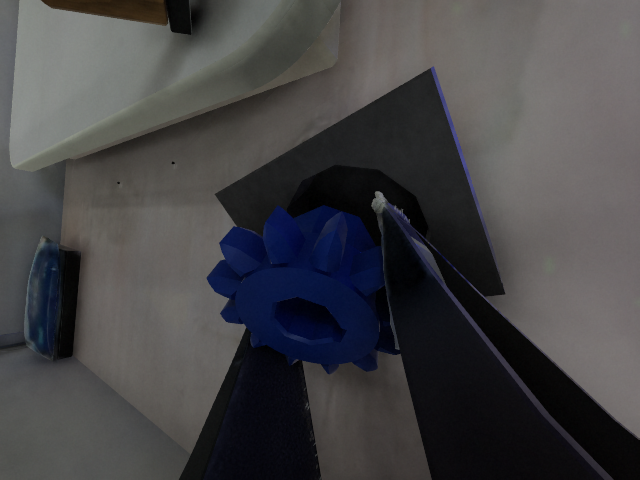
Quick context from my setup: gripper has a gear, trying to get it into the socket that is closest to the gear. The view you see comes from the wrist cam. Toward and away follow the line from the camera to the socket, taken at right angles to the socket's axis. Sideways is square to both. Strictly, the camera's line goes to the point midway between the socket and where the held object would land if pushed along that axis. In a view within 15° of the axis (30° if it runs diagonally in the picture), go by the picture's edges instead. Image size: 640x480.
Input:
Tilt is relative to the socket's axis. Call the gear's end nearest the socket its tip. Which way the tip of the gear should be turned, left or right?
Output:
It should be turned to the right.
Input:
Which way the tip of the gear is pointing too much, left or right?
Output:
It points too much to the left.
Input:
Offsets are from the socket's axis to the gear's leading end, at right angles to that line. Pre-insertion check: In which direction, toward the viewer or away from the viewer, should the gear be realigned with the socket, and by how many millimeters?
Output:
Toward the viewer, 3.6 mm
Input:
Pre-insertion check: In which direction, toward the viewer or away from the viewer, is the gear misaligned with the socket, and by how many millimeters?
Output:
Away from the viewer, 3.6 mm
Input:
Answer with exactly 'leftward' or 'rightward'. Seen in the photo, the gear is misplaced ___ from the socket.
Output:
leftward
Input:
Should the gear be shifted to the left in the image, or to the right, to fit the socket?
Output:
It should be shifted to the right.
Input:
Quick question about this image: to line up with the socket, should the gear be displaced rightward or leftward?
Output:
It should be displaced rightward.
